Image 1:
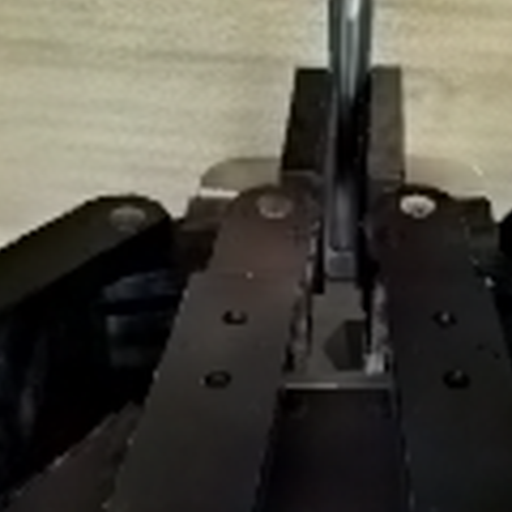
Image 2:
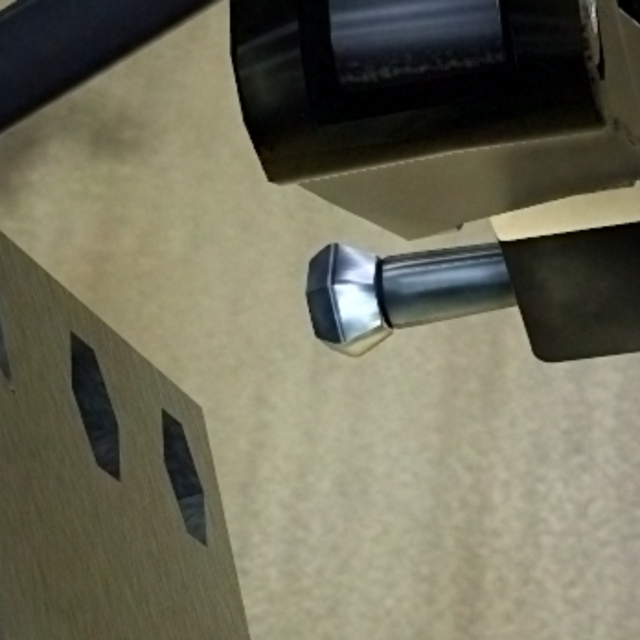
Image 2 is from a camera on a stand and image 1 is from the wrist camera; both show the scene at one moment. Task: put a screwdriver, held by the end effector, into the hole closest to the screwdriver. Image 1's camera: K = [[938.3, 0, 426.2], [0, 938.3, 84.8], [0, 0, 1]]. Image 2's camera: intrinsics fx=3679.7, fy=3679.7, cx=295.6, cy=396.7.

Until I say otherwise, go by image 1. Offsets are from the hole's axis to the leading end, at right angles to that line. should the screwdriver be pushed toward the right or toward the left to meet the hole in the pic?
toward the right
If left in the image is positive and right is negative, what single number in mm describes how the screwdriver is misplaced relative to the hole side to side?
+0.9 mm
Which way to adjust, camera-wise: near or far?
Far.
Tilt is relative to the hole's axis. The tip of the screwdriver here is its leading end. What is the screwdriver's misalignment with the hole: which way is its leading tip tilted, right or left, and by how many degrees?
Left, 8 degrees
